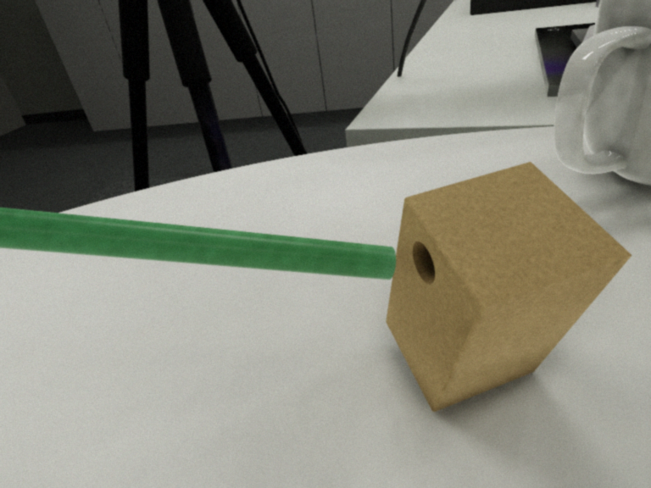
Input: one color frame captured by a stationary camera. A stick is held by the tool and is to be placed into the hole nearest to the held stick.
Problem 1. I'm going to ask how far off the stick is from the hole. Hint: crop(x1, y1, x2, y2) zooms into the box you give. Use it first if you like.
crop(230, 120, 500, 390)
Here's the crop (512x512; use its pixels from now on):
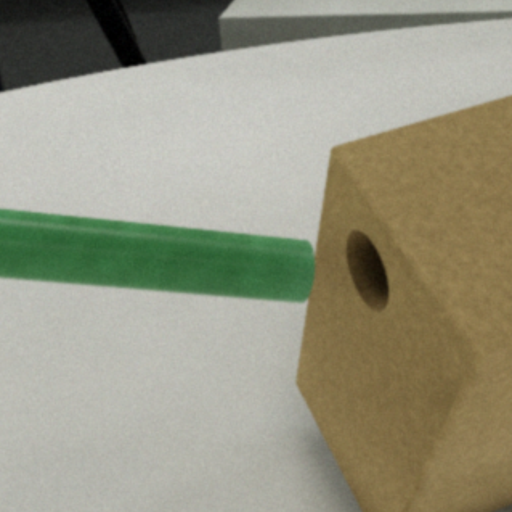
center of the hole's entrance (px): (366, 270)
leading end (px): (302, 271)
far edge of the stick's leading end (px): (291, 274)
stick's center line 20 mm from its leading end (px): (147, 258)
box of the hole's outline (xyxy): [346, 230, 388, 311]
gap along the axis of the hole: 12.0 mm
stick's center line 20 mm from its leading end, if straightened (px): (152, 319)
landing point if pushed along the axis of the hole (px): (387, 244)
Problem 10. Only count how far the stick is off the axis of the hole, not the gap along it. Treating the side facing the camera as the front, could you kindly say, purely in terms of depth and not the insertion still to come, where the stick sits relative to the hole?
In front of it
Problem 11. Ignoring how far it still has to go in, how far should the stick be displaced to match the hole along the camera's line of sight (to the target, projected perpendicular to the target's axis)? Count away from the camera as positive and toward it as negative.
+9.3 mm
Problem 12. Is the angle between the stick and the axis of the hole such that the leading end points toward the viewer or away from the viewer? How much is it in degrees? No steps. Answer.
4 degrees away
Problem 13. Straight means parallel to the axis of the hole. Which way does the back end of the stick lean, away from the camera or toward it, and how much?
Toward the camera, 4 degrees.
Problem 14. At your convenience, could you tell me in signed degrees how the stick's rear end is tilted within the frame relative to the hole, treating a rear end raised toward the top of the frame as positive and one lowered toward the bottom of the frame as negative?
+21°
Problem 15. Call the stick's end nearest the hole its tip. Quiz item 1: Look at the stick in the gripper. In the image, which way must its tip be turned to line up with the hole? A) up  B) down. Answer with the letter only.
A
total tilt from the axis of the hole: 22 degrees
